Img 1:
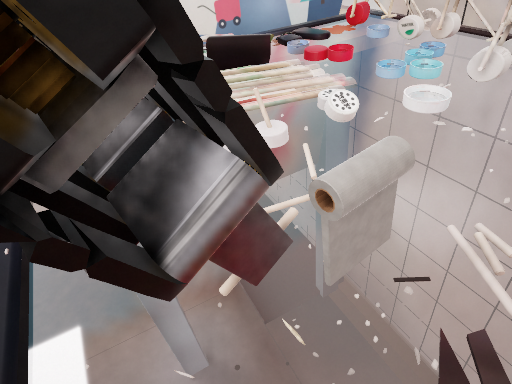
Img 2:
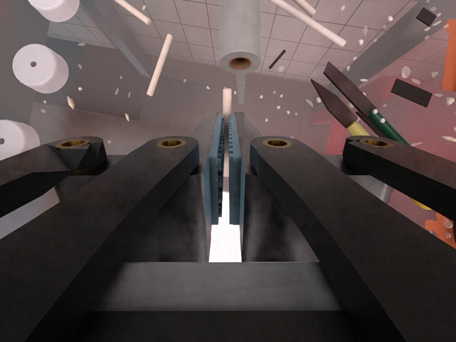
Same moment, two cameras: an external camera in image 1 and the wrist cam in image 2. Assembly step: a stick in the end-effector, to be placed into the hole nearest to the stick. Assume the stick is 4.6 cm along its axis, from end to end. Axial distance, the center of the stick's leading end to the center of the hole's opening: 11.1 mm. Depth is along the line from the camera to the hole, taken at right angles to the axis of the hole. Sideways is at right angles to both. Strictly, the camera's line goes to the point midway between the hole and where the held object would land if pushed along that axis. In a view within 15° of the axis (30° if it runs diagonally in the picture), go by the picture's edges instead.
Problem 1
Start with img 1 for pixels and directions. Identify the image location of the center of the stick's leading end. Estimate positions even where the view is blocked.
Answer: (295, 209)
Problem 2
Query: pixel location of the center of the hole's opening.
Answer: (324, 200)
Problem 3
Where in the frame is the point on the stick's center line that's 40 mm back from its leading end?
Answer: (231, 282)
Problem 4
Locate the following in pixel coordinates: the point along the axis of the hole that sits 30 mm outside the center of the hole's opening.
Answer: (269, 235)
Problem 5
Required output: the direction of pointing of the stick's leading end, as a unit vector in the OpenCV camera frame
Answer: [0.67, -0.74, 0.11]
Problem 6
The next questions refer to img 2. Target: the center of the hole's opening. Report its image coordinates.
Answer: (240, 63)
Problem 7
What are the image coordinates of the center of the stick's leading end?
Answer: (227, 88)
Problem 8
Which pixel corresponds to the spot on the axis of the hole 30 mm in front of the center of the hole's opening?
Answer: (239, 126)
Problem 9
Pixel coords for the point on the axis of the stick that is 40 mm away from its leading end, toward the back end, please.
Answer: (226, 165)
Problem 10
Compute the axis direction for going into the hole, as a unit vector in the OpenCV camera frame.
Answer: [0.01, -1.00, 0.05]
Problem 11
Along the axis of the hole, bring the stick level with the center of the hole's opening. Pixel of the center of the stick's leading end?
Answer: (227, 65)
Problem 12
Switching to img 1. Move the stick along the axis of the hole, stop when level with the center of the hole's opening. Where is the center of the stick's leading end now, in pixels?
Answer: (314, 197)
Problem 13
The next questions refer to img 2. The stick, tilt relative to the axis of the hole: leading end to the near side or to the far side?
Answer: near side
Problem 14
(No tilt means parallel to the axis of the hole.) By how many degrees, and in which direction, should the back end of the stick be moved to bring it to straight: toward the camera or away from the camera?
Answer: 27°, toward the camera
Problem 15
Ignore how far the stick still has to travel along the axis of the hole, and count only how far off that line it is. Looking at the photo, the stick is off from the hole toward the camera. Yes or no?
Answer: No
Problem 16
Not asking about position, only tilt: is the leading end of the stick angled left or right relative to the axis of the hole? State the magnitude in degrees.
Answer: right, 1 degree
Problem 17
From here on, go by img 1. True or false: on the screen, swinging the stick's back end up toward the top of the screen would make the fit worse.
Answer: False
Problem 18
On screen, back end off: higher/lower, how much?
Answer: Lower, 16°
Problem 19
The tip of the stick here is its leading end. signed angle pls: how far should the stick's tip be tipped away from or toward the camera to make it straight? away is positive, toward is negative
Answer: +21°
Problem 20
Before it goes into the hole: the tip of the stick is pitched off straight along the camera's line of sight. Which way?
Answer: Toward the lens
